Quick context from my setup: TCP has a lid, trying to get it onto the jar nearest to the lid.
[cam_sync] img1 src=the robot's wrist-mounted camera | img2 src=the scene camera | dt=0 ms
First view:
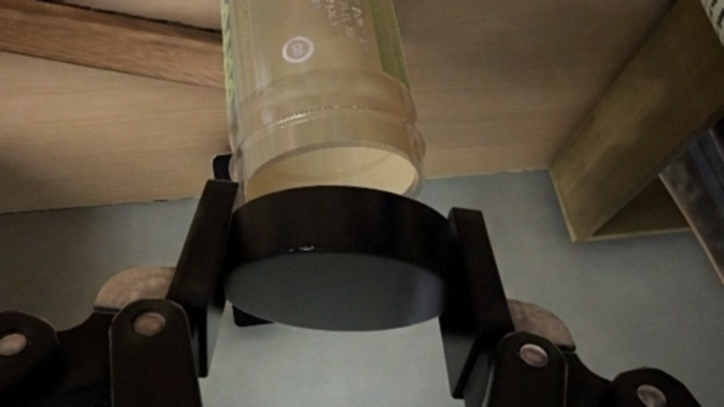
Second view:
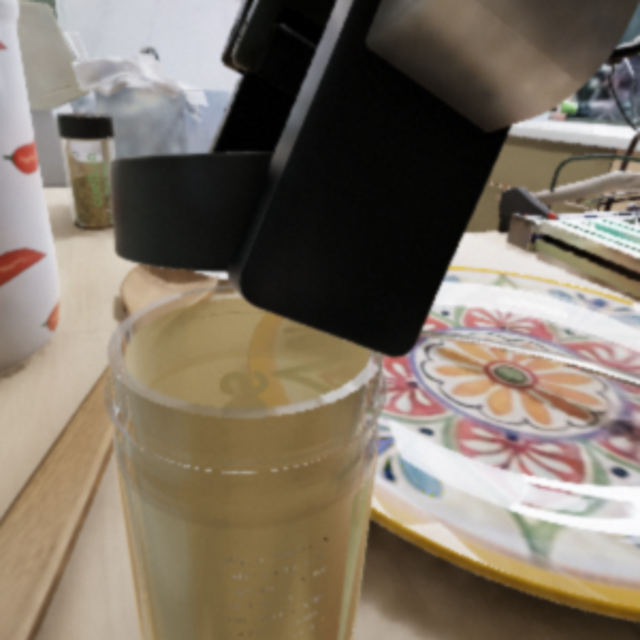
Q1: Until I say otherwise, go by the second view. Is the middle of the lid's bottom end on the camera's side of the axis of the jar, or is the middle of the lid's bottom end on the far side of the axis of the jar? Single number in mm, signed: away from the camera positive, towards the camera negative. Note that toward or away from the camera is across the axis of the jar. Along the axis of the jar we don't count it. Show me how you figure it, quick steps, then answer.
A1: The second view: leading end at (281,246), jar at (249,334)
The first view: leading end at (341,241), jar at (332,193)
Let g be the gap along the axis, d the offset away from the second view's camera, and s the offset to the right in the second view
s ≈ 5.1 mm
In the second view it looks 14.1 mm out along the axis: 0.88 g + 0.47 d - 0.02 s = 14.1
In the first view it looks 0.4 mm across the axis (right is positive): -0.9 d + 0.43 s = 0.4
Solving: g = 15.1 mm, d = 2.0 mm
Answer: 2.0

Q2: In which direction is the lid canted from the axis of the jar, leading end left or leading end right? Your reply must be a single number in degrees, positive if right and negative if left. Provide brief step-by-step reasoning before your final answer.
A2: Leading end at (281,246)
10 mm back along its center line: (281,182)
If it were straight, that would be at (283,183)
The difference has a component of 2.0 px left
At about 6.45 px/mm, that's 2.0 / 6.45 = 0.3 mm
Its back end leans asin(0.3 / 10) = 2° that way, so its leading end points right
Answer: 2

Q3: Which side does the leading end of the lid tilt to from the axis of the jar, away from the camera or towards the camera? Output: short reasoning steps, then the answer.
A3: If it were straight, the lid would be seen about 73° from end-on
It's seen about 83° from end-on
Its back end leans 83 - 73 = 10° away from the camera, so its leading end points towards the camera
Answer: Towards

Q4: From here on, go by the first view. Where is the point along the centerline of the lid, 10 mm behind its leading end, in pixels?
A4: (339,284)

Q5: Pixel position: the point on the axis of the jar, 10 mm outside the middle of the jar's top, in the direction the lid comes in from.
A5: (338,231)

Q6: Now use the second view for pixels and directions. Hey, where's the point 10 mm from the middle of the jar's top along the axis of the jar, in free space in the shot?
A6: (249,278)

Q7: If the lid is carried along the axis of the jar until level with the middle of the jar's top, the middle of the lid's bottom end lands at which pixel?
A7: (279,328)

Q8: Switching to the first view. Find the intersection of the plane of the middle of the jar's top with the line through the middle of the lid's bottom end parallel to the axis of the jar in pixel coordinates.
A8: (333,182)
